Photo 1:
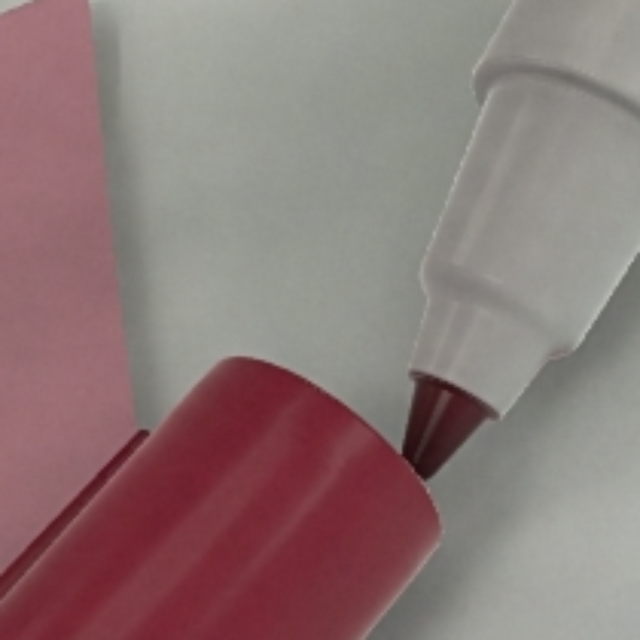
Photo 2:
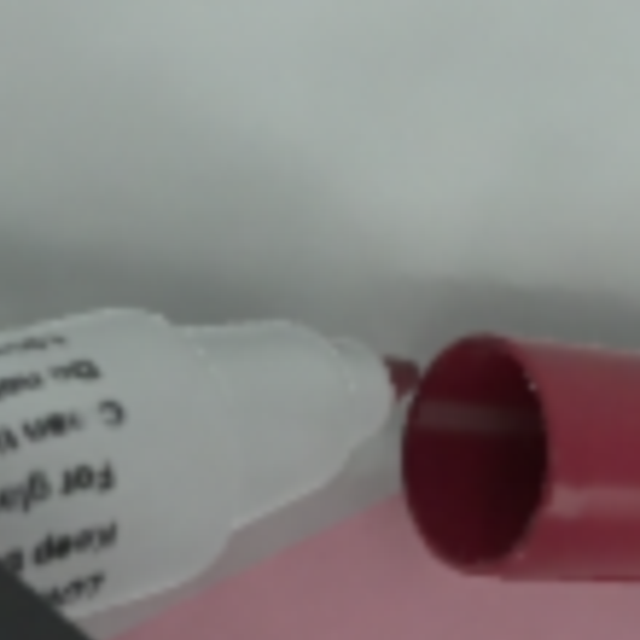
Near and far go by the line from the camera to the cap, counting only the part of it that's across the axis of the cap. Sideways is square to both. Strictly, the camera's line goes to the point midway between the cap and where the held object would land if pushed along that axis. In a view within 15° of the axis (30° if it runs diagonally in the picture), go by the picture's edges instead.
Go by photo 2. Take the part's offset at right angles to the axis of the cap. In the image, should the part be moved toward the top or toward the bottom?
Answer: Bottom

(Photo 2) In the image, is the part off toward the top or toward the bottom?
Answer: Top

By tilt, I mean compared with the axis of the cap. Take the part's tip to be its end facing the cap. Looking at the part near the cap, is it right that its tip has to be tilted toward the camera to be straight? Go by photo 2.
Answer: Yes

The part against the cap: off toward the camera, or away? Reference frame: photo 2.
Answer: away

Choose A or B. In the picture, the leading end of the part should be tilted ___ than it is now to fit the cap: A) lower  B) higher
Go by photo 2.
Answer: A

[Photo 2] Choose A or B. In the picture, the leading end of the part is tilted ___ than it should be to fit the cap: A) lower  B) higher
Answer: B

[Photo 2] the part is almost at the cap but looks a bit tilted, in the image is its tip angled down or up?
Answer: its tip is angled up.
